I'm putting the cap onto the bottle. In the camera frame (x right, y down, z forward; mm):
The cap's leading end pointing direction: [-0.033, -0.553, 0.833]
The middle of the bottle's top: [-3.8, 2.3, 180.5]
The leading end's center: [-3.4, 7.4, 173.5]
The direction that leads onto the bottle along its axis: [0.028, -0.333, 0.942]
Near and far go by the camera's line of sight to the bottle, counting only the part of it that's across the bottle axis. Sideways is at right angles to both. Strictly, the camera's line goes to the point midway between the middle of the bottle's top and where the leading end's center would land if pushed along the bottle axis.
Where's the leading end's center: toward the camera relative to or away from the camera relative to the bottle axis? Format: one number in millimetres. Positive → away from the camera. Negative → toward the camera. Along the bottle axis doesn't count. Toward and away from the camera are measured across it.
+2
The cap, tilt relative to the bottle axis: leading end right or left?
left
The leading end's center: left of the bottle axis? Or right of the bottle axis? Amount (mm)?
right, 1 mm
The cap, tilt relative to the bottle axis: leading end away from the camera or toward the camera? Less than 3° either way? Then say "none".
toward
